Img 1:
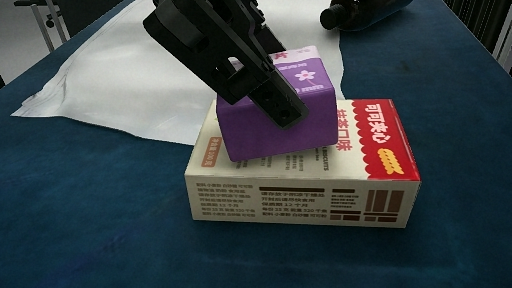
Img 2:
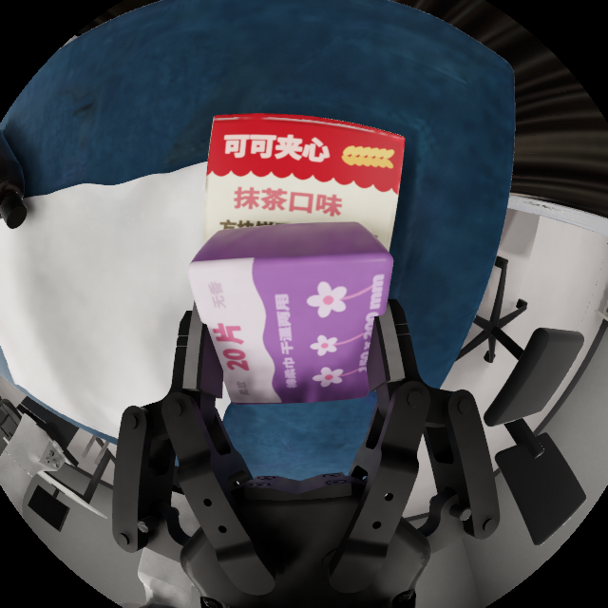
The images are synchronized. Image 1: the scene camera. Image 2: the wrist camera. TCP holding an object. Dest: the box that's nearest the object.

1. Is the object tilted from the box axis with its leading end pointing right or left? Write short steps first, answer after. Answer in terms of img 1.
Leading end at (277, 125)
10 mm back along its center line: (275, 114)
If it were straight, that would be at (277, 113)
The difference has a component of 1.8 px left
At about 1.4 px/mm, that's 1.8 / 1.4 = 1.3 mm
Its rear end leans asin(1.3 / 10) = 7° that way, so its leading end points right
Answer: right
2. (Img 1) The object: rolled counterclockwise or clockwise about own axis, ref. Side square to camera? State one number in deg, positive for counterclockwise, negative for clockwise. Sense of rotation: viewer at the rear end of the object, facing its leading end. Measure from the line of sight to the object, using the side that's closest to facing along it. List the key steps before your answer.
Across its leading end, its midline runs from (227, 134) to (328, 116)
Square to the camera, that would run from (227, 134) to (328, 115)
So it's rolled about 1° clockwise
Answer: -1
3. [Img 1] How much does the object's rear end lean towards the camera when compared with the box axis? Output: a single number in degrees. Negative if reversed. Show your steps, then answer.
If it were straight, the object would be seen about 56° from end-on
It's seen about 55° from end-on
Its rear end leans 56 - 55 = 1° towards the camera, so its leading end points away from the camera
Answer: 1
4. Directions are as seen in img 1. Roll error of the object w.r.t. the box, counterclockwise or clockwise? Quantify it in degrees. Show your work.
Across its leading end, its midline runs from (227, 134) to (328, 116)
Matched to the box, that would run from (228, 129) to (329, 120)
So it's rolled about 9° counterclockwise
Answer: 9° counterclockwise
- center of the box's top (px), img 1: (298, 132)
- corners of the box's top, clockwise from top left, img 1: (212, 97), (392, 98), (423, 183), (181, 175)
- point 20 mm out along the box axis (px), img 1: (299, 109)
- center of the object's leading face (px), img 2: (290, 294)
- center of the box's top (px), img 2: (294, 262)
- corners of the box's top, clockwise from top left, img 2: (211, 114), (409, 137), (357, 378), (211, 365)
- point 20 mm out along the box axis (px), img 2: (293, 274)
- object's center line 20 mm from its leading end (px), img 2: (290, 317)
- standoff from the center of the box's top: 6.1 mm
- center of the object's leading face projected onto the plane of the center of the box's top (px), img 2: (291, 290)
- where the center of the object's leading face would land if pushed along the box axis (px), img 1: (277, 132)
